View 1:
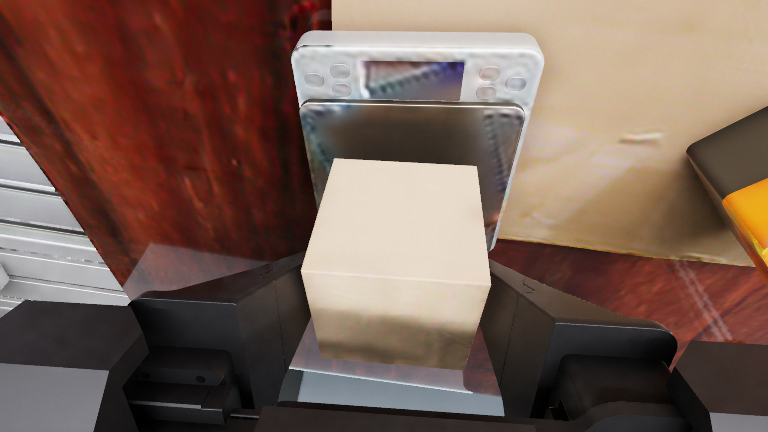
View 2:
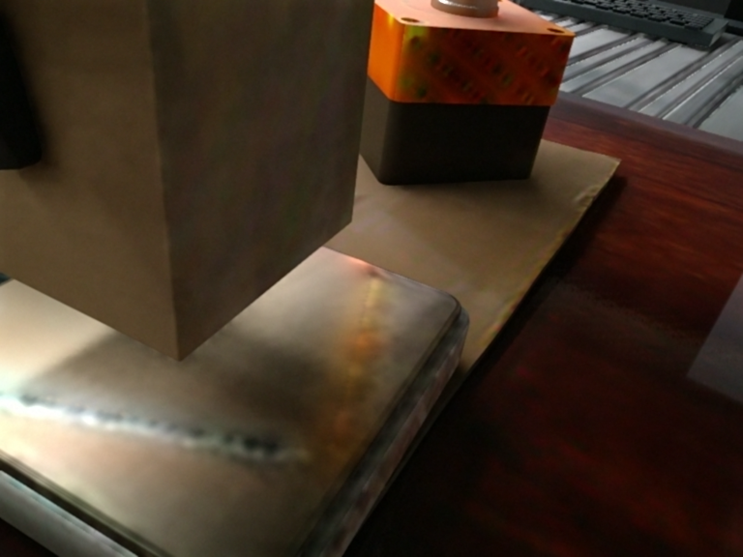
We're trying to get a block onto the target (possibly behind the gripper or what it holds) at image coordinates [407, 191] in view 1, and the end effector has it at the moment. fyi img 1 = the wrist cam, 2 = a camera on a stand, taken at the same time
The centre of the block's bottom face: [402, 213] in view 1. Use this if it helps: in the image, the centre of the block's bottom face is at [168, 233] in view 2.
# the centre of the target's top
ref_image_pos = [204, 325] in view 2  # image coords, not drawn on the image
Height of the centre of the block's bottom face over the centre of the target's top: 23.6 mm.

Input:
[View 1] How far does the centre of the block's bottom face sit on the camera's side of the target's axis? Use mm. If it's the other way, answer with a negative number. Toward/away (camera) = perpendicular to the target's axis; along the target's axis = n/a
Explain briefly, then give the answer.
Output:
View 1: leading end at [402, 213], target at [407, 191]
View 2: leading end at [168, 233], target at [204, 325]
Let g be the gap along the axis, d the offset away from view 1's camera, and s the offset to the right in view 1
s ≈ -2.1 mm
In view 1 it looks 10.1 mm out along the axis: 0.66 g + 0.75 d + 0.01 s = 10.1
In view 2 it looks 20.3 mm out along the axis: 0.78 g - 0.41 d + 0.47 s = 20.3
Solving: g = 23.5 mm, d = -7.2 mm
Final answer: 7.2

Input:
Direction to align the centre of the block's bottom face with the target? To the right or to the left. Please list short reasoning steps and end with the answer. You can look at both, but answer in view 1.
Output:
Leading end at [402, 213], target at [407, 191]
Gap along the axis ≈ 23.6 mm
Pushed straight on, it lands at [404, 180]
Its miss has a component of 4.1 px to the left
Scale that way ≈ 1.95 px/mm
Offset = 4.1 / 1.95 = 2.1 mm
Final answer: Right

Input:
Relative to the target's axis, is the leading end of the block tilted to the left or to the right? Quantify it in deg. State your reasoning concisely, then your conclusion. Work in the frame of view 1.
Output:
Leading end at [402, 213]
50 mm back along its center line: [394, 304]
If it were straight, that would be at [397, 305]
The difference has a component of 2.6 px to the left
At about 2.65 px/mm, that's 2.6 / 2.65 = 1.0 mm
Its tail end leans asin(1.0 / 50) = 1° that way, so its leading end points to the right
Final answer: 1° right

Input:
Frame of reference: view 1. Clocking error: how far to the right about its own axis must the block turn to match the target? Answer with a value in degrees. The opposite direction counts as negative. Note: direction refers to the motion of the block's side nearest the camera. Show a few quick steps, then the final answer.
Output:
Across its leading end, its midline runs from [339, 209] to [466, 217]
Matched to the target, that would run from [339, 209] to [466, 216]
So it's rolled about 1° to the right
Final answer: -1
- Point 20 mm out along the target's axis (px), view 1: [406, 218]
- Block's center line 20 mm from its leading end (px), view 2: [160, 148]
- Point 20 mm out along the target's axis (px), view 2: [201, 254]
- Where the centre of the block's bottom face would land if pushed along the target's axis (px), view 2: [174, 318]

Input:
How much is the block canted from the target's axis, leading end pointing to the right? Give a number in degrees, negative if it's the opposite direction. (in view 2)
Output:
1

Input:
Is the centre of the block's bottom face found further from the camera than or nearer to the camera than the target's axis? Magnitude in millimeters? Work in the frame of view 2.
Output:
3.4 mm further

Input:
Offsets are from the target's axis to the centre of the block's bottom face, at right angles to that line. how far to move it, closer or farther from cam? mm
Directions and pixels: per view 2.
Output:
closer, 3.4 mm
